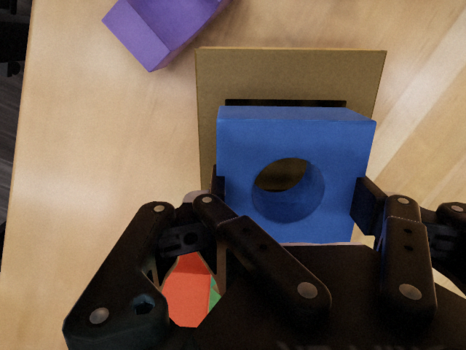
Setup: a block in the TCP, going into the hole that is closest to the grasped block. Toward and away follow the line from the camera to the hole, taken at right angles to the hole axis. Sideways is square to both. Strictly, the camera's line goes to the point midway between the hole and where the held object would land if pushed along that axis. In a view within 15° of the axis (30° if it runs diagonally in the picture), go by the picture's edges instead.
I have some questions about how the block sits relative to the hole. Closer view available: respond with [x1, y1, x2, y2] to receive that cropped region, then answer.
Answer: [120, 10, 400, 290]
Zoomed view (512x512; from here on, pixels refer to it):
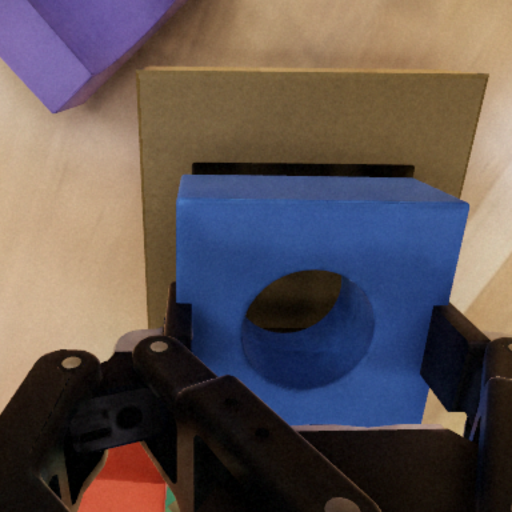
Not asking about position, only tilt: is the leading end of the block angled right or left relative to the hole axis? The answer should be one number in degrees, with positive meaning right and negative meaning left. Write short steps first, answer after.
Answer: Leading end at (288, 285)
30 mm back along its center line: (305, 322)
If it were straight, that would be at (301, 327)
The difference has a component of 5.1 px right
At about 3.43 px/mm, that's 5.1 / 3.43 = 1.5 mm
Its back end leans asin(1.5 / 30) = 3° that way, so its leading end points left
Answer: -3
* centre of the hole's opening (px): (293, 267)
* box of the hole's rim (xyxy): [191, 161, 415, 355]
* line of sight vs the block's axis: 24°
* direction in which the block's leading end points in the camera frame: [-0.02, -0.40, 0.92]
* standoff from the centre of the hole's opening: 14.1 mm
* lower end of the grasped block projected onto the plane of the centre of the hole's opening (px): (283, 269)
